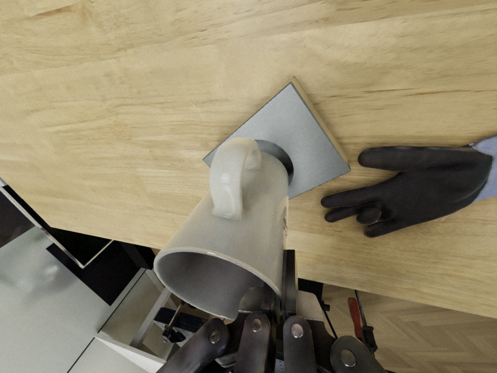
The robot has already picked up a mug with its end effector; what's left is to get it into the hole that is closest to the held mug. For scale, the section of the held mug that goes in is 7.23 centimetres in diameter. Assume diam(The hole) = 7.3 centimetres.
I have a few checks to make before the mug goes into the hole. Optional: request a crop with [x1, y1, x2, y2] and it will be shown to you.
[140, 130, 370, 360]
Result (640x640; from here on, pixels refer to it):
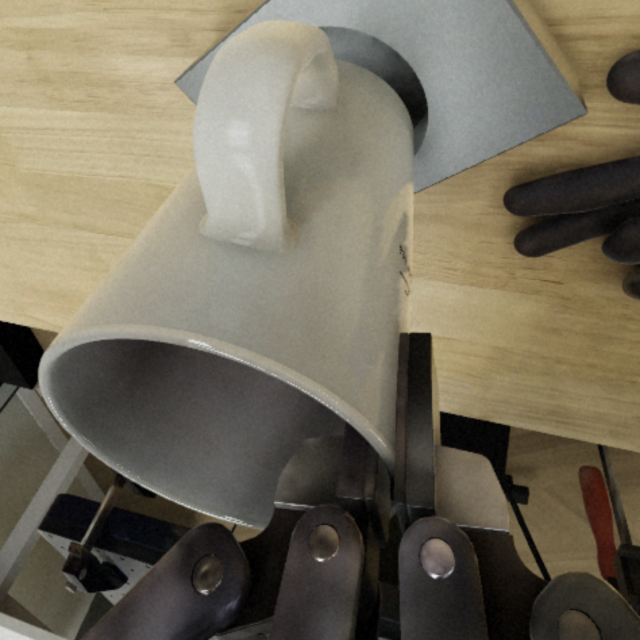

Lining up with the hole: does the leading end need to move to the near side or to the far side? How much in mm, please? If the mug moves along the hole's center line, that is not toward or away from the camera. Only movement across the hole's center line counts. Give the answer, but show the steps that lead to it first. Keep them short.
Leading end at (329, 132), hole at (335, 113)
Gap along the axis ≈ 1.4 mm
Pushed straight in, it lands at (330, 130)
Its miss has a component of 17.6 px to the far side
Scale that way ≈ 2.04 px/mm
Offset = 17.6 / 2.04 = 8.6 mm
So: near side, 8.6 mm

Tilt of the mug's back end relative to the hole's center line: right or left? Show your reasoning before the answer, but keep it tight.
Leading end at (329, 132)
50 mm back along its center line: (299, 214)
If it were straight, that would be at (295, 212)
The difference has a component of 4.5 px right
At about 2.98 px/mm, that's 4.5 / 2.98 = 1.5 mm
Its back end leans asin(1.5 / 50) = 2° that way, so its leading end points left
So: right

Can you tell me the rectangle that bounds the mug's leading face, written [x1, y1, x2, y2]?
[250, 56, 413, 195]

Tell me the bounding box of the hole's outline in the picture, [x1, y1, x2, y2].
[249, 27, 427, 185]

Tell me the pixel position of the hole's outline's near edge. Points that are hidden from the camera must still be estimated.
(369, 34)

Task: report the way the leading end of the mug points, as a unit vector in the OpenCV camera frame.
[0.24, -0.59, 0.77]
